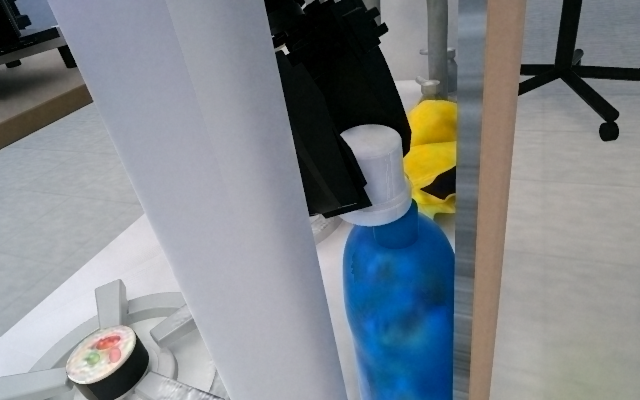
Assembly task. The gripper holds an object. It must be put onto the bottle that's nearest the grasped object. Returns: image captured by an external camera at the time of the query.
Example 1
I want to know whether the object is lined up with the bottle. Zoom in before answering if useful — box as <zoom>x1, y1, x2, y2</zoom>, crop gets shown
<zoom>310, 100, 450, 240</zoom>
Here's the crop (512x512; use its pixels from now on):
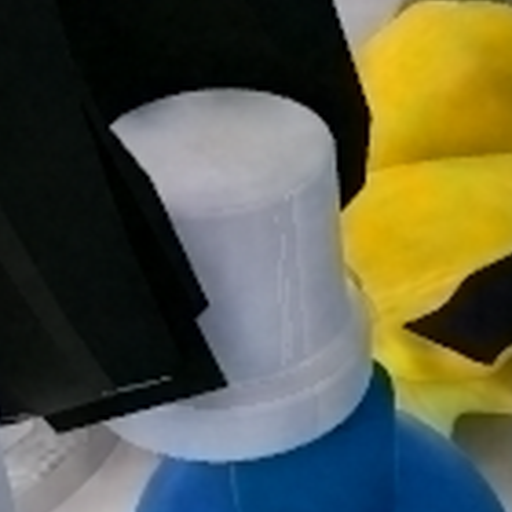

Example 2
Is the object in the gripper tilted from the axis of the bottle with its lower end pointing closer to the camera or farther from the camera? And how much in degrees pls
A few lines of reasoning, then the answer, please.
Lower end at (227, 372)
20 mm back along its center line: (211, 179)
If it were straight, that would be at (204, 174)
The difference has a component of 5.5 px closer to the camera
At about 5.59 px/mm, that's 5.5 / 5.59 = 1.0 mm
Its top leans asin(1.0 / 20) = 3° that way, so its lower end points farther from the camera
Final answer: 3° farther

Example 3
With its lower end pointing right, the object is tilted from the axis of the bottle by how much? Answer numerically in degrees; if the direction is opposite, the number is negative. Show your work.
Lower end at (227, 372)
20 mm back along its center line: (211, 179)
If it were straight, that would be at (204, 174)
The difference has a component of 7.4 px right
At about 12.19 px/mm, that's 7.4 / 12.19 = 0.6 mm
Its top leans asin(0.6 / 20) = 2° that way, so its lower end points left
Final answer: -2

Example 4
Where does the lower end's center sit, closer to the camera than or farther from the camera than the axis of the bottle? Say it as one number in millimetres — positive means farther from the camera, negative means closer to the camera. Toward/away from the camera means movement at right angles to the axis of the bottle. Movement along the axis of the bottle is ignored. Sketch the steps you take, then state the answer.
Lower end at (227, 372), bottle at (306, 387)
Gap along the axis ≈ 3.4 mm
Pushed straight on, it lands at (230, 402)
Its miss has a component of 7.9 px closer to the camera
Scale that way ≈ 6.36 px/mm
Offset = 7.9 / 6.36 = 1.2 mm
Final answer: -1.2

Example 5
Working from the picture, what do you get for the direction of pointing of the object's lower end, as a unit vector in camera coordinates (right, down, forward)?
[0.14, 0.80, 0.59]

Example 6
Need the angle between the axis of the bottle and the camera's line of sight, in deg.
55

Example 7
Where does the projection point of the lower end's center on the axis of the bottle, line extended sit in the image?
(304, 357)
